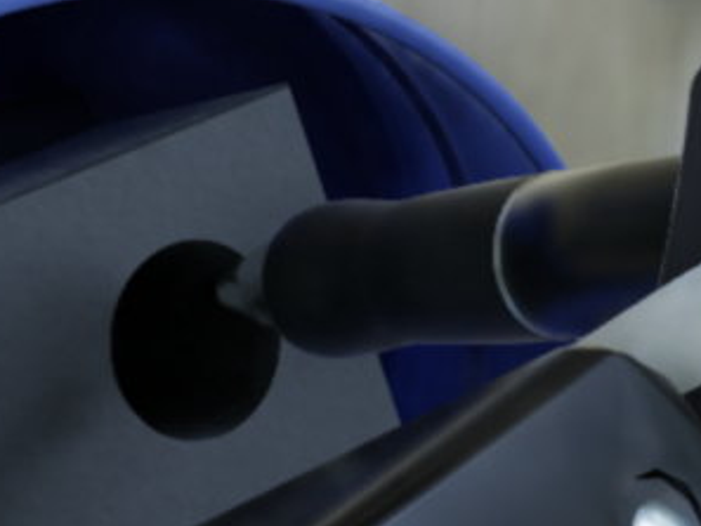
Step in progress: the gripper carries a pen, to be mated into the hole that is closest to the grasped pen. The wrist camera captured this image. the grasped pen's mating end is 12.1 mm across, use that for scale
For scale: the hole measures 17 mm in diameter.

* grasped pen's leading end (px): (229, 290)
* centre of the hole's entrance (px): (197, 339)
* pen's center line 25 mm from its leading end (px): (392, 273)
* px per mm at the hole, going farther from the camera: 10.0
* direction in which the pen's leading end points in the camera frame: [-0.59, 0.25, 0.76]
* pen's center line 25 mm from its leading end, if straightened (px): (397, 272)
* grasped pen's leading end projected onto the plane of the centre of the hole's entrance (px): (172, 297)
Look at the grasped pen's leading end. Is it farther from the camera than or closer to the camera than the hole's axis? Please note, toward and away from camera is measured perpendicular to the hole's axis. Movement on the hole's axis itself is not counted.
closer
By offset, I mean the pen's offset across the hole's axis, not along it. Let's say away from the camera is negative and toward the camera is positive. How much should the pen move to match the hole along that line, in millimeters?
-2.3 mm
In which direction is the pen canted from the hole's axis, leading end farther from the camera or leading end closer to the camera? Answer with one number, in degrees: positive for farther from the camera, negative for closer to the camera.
+1
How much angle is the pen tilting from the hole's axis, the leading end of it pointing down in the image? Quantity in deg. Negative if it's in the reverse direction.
0
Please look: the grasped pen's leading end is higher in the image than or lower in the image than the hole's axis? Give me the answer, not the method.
higher
